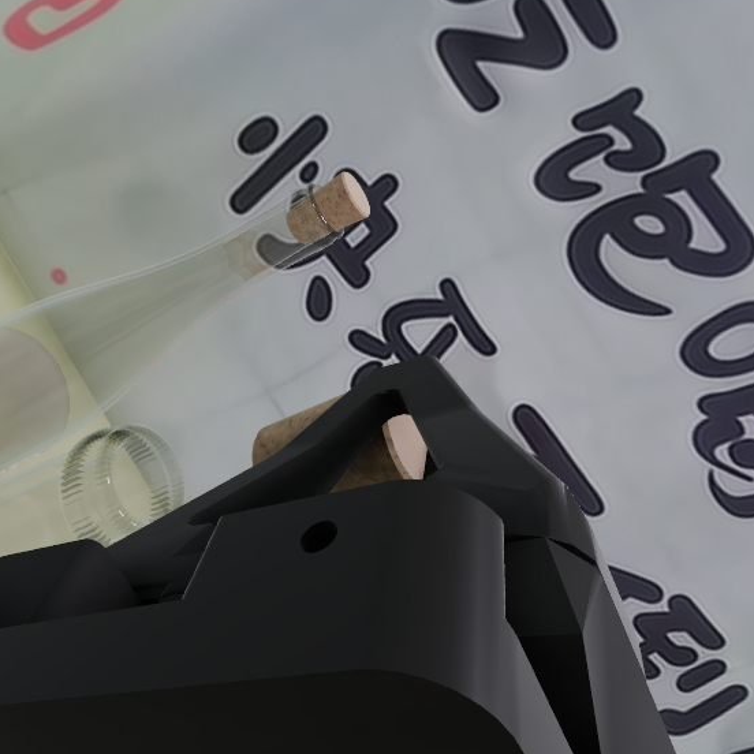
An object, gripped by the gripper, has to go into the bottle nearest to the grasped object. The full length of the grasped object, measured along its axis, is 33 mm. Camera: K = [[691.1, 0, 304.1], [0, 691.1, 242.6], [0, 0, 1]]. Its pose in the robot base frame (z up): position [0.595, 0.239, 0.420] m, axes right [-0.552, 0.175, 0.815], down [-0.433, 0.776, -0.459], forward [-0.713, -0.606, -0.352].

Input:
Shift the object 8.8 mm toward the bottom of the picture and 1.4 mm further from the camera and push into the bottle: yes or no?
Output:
No. That move goes the wrong way. Swing the object's back end 7.1° toward the top of the picture, pivoting on its leading end. Move the object 8.8 mm toward the top of the picture and 1.4 mm further from the camera. Then push it straight in.

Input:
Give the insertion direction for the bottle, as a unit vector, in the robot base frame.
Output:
[0.00, 0.00, -1.00]

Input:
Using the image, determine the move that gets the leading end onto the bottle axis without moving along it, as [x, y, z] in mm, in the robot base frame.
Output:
[2.6, -8.5, 0.0]

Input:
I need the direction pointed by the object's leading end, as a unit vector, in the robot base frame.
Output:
[0.03, -0.12, -0.99]
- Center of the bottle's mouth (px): (149, 477)
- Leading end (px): (271, 465)
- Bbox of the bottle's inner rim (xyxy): [115, 433, 180, 523]
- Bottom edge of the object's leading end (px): (282, 503)
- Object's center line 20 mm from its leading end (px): (350, 444)
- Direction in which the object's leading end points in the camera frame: [-0.85, 0.35, 0.40]
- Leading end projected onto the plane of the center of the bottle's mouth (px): (158, 514)
